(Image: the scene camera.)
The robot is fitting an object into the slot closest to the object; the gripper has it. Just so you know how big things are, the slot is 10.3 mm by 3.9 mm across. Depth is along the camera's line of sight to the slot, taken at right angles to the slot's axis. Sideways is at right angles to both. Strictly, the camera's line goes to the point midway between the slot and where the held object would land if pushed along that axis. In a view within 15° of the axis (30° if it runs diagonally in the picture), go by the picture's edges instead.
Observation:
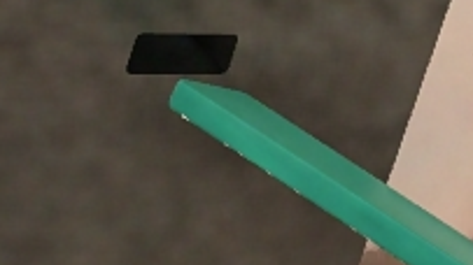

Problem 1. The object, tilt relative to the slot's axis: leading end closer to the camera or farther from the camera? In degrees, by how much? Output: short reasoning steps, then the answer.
If it were straight, the object would be seen about 44° from end-on
It's seen about 55° from end-on
Its tail end leans 55 - 44 = 11° farther from the camera, so its leading end points closer to the camera
Final answer: 11° closer

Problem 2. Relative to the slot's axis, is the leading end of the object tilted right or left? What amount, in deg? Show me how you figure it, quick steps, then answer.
Leading end at (200, 95)
20 mm back along its center line: (372, 208)
If it were straight, that would be at (324, 222)
The difference has a component of 44.4 px right
At about 12.63 px/mm, that's 44.4 / 12.63 = 3.5 mm
Its tail end leans asin(3.5 / 20) = 10° that way, so its leading end points left
Final answer: 10° left

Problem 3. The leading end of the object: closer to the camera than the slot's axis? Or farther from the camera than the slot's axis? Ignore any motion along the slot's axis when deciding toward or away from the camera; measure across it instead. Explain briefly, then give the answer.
Leading end at (200, 95), slot at (182, 53)
Gap along the axis ≈ 3.8 mm
Pushed straight in, it lands at (178, 72)
Its miss has a component of 11.0 px farther from the camera
Scale that way ≈ 8.68 px/mm
Offset = 11.0 / 8.68 = 1.3 mm
Final answer: Farther

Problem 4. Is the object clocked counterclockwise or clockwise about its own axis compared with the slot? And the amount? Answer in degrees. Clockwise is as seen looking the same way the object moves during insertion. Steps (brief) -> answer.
Across its leading end, its midline runs from (194, 109) to (207, 81)
Matched to the slot, that would run from (196, 109) to (204, 81)
So it's rolled about 15° clockwise
Final answer: 15° clockwise
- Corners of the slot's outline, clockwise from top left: (137, 33), (239, 34), (227, 74), (124, 74)
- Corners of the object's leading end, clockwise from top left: (174, 75), (239, 87), (226, 115), (161, 103)
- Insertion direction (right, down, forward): [-0.53, -0.48, 0.70]
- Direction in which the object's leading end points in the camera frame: [-0.71, -0.43, 0.55]
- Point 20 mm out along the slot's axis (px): (304, 177)
